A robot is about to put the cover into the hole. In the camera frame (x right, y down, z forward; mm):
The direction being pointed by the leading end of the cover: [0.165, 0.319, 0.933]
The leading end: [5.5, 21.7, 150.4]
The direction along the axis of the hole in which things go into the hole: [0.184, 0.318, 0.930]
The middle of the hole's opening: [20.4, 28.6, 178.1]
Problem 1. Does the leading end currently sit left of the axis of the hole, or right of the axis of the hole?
left
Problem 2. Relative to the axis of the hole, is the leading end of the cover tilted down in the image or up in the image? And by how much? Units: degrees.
0°
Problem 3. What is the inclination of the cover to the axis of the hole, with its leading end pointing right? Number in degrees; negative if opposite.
-1
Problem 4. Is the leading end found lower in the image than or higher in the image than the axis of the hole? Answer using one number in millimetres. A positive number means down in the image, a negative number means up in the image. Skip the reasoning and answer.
2
